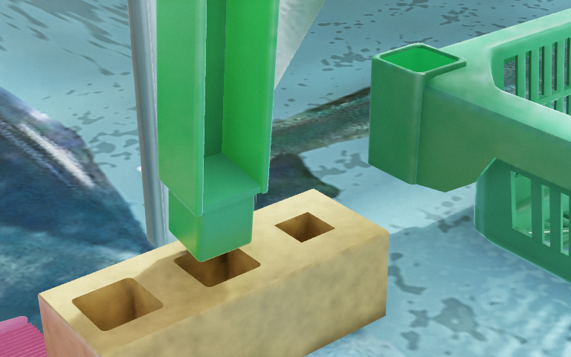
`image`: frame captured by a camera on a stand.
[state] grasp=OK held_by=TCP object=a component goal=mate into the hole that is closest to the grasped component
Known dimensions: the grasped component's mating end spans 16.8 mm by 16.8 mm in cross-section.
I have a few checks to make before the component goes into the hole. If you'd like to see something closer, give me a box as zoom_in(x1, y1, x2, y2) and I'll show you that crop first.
zoom_in(90, 0, 440, 350)
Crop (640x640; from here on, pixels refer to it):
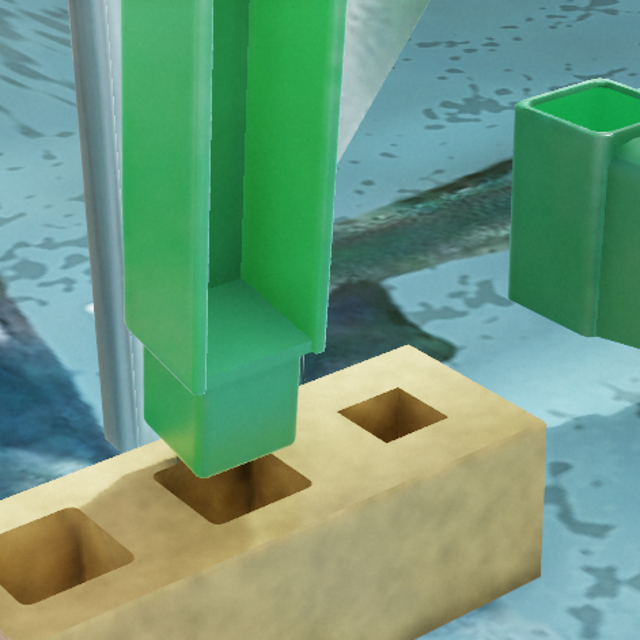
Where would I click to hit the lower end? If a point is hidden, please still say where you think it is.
(219, 434)
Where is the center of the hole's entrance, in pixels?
(232, 479)
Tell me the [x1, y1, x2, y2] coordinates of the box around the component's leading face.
[139, 386, 299, 485]
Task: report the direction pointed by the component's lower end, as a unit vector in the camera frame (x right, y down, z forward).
[-0.06, 0.82, 0.57]
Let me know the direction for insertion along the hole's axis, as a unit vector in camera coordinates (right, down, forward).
[0.01, 0.89, 0.46]
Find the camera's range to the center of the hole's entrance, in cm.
26.0 cm
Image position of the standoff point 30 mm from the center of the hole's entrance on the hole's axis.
(222, 293)
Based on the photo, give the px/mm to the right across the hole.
6.9
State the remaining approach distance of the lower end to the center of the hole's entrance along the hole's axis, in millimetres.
5 mm
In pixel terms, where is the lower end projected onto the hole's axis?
(230, 447)
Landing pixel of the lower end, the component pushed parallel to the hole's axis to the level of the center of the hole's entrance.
(221, 466)
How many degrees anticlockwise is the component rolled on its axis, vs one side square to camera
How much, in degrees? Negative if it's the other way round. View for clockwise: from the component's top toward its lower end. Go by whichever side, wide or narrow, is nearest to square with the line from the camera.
33
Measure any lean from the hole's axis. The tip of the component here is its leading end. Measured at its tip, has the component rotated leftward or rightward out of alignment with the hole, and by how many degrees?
Leftward, 4°
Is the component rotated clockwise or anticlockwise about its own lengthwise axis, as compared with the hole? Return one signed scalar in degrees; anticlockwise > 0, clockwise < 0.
-3
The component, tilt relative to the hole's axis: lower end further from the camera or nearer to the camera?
further
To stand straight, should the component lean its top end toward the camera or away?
away
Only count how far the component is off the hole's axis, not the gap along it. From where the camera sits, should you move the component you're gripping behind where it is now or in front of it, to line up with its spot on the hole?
In front
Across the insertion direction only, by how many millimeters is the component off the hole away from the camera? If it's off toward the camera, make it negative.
+4 mm
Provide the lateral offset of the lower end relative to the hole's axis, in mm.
4
